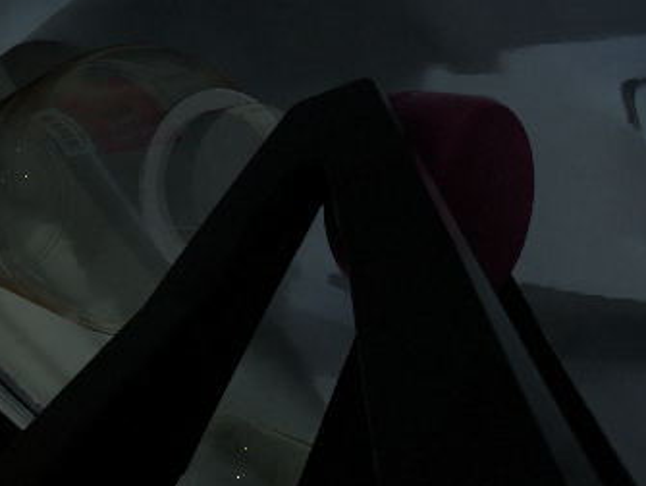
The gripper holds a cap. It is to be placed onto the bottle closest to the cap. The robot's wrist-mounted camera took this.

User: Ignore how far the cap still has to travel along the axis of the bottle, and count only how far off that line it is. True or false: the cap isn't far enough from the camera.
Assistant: False
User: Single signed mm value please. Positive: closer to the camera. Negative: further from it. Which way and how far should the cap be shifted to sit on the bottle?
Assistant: 13.1
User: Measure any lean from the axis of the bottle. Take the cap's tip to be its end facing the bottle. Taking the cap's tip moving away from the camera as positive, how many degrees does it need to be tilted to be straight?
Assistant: -1.9°
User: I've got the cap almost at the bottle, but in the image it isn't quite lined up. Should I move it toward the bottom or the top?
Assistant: top
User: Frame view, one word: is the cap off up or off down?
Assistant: down
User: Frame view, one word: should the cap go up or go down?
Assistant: up
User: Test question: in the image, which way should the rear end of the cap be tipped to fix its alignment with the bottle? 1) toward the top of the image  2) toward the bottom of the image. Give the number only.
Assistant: 1
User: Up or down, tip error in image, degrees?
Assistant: Up 10.6°
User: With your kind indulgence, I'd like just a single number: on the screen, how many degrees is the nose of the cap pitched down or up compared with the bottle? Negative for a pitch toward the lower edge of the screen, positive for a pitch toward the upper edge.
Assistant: +10.6°
